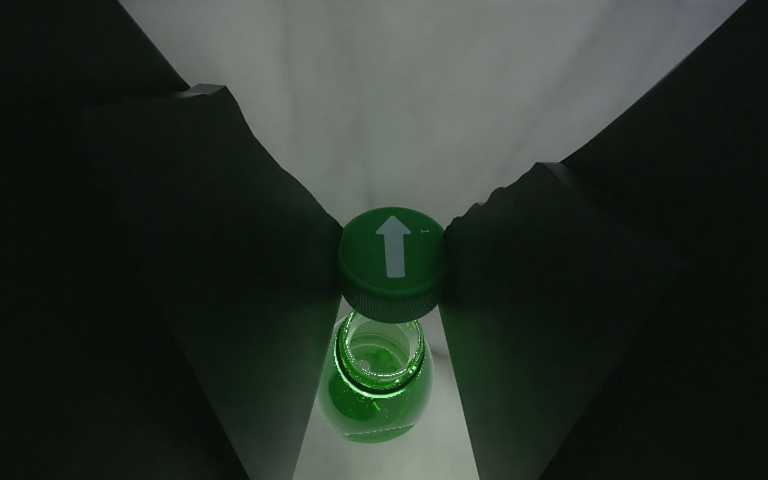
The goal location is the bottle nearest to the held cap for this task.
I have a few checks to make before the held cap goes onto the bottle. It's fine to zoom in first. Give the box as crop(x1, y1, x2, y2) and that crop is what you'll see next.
crop(310, 200, 540, 430)
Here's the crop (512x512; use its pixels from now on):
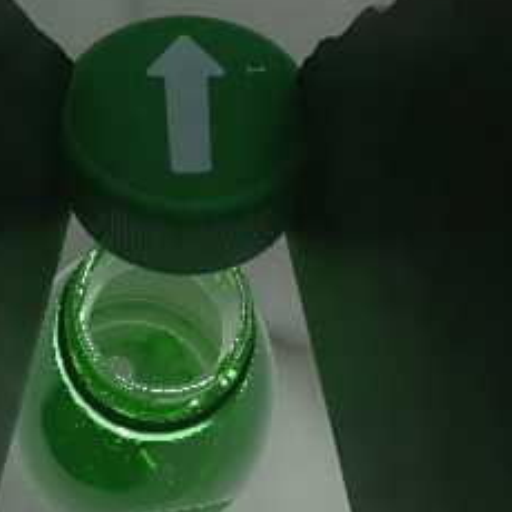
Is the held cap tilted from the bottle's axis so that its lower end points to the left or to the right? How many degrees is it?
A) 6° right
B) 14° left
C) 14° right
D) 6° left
A
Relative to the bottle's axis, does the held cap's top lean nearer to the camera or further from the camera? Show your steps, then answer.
Lower end at [183, 164]
10 mm back along its center line: [186, 114]
If it were straight, that would be at [193, 126]
The difference has a component of 10.9 px further from the camera
At about 7.7 px/mm, that's 10.9 / 7.7 = 1.4 mm
Its top leans asin(1.4 / 10) = 8° that way, so its lower end points nearer to the camera
Answer: Further
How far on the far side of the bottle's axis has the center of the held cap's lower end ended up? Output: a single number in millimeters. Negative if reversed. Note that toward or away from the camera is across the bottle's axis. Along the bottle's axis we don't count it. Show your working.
Lower end at [183, 164], bottle at [163, 301]
Gap along the axis ≈ 19.1 mm
Pushed straight on, it lands at [170, 220]
Its miss has a component of 80.2 px further from the camera
Scale that way ≈ 6.81 px/mm
Offset = 80.2 / 6.81 = 11.8 mm
Answer: 11.8
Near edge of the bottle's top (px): [139, 395]
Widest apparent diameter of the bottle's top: 182 px
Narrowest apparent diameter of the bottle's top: 175 px
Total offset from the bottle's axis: 12.0 mm
